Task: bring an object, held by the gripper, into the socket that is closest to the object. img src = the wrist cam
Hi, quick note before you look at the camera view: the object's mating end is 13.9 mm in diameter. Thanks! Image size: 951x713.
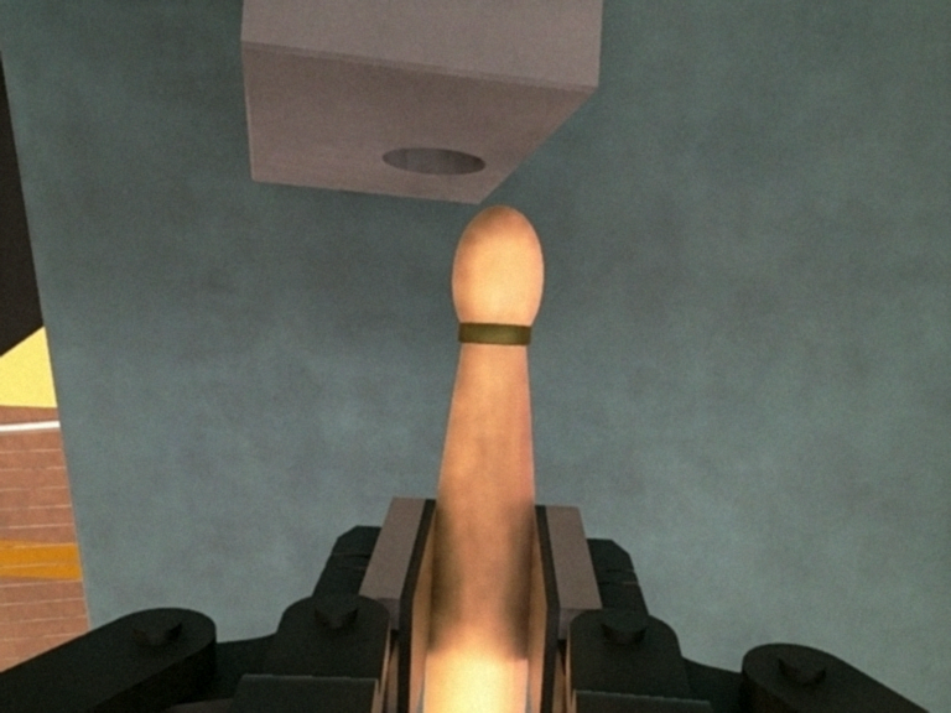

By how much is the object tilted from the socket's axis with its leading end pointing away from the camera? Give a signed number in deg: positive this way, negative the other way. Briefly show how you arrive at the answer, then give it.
Leading end at (501, 206)
50 mm back along its center line: (483, 535)
If it were straight, that would be at (481, 538)
The difference has a component of 2.7 px away from the camera
At about 0.81 px/mm, that's 2.7 / 0.81 = 3.3 mm
Its tail end leans asin(3.3 / 50) = 4° that way, so its leading end points towards the camera
=> -4

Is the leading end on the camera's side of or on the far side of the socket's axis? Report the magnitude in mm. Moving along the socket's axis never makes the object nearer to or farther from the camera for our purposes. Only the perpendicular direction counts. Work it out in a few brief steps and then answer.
Leading end at (501, 206), socket at (434, 162)
Gap along the axis ≈ 8.0 mm
Pushed straight in, it lands at (504, 154)
Its miss has a component of 12.4 px towards the camera
Scale that way ≈ 1.65 px/mm
Offset = 12.4 / 1.65 = 7.5 mm
=> Camera's side, 7.5 mm
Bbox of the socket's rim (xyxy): [382, 147, 486, 175]
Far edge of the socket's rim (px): (434, 174)
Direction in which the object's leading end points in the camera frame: [0.06, -1.00, -0.01]
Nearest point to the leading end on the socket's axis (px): (430, 212)
